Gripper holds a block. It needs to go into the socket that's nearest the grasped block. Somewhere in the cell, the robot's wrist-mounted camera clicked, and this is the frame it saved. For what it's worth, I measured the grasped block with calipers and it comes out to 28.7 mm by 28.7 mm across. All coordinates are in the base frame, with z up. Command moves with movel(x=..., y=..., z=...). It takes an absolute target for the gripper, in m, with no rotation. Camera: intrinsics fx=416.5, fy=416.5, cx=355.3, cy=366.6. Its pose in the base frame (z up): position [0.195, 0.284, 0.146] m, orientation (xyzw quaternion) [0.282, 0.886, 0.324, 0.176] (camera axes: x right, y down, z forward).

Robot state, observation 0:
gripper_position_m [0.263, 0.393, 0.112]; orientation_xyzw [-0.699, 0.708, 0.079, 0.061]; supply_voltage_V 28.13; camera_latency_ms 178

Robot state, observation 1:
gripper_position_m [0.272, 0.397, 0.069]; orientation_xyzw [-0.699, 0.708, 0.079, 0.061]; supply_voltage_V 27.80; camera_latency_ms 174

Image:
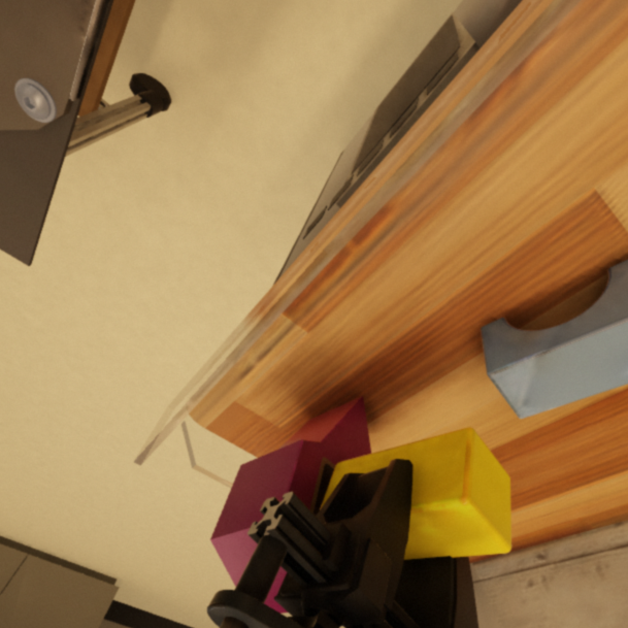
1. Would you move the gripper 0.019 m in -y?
movel(x=0.272, y=0.378, z=0.069)
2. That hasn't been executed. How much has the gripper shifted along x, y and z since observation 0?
[0.009, 0.004, -0.043]
